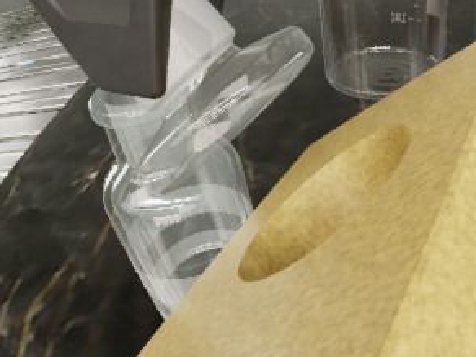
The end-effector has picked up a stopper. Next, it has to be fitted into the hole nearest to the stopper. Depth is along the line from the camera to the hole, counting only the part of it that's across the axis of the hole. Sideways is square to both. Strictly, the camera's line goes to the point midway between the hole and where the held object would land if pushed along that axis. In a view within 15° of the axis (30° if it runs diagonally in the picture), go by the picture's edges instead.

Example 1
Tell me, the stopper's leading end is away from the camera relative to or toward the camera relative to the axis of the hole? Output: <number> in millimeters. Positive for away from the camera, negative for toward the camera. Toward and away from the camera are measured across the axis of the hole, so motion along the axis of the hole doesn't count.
2
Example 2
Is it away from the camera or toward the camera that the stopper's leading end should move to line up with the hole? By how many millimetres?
2 mm toward
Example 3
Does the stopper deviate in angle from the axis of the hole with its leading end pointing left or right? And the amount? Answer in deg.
2° right
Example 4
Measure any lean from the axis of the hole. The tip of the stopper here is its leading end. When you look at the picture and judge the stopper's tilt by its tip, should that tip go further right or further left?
The tip should go further left.
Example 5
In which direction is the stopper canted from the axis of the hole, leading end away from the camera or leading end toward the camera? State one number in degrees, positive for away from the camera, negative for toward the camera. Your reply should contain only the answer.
6
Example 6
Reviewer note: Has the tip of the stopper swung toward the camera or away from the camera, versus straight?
The tip has swung 6° away from the camera.
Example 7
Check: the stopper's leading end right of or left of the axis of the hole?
Left
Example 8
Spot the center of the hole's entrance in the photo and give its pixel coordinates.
[320, 198]
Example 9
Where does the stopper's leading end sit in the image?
[234, 121]
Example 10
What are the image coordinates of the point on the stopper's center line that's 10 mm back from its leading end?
[196, 78]
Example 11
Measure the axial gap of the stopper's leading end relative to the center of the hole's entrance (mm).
20
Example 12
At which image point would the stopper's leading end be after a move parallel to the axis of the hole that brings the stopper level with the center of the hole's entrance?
[307, 205]
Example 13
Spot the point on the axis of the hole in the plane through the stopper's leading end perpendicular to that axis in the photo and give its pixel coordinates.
[245, 111]
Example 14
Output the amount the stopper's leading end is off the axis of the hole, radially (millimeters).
3
